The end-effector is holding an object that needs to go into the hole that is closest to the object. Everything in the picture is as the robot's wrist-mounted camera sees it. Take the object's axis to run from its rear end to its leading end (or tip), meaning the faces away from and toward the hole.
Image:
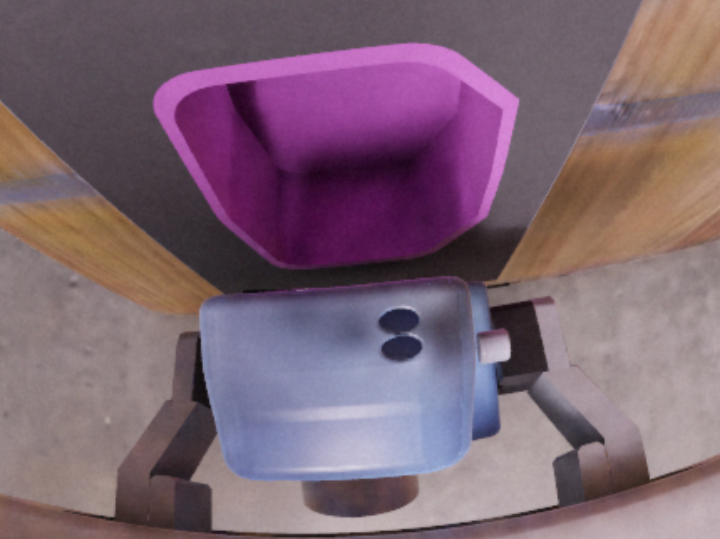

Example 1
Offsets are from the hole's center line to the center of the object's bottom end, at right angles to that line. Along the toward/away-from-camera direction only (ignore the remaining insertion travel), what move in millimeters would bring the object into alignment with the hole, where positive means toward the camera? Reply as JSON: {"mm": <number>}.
{"mm": 16.0}
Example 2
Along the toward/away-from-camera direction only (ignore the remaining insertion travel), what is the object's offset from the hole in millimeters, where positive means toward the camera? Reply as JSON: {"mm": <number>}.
{"mm": -16.0}
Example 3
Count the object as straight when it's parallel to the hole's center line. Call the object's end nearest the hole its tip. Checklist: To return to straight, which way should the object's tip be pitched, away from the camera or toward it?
The tip should be pitched 13° away from the camera.
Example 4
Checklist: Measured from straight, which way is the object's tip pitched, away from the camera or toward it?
The tip is pitched 13° toward the camera.
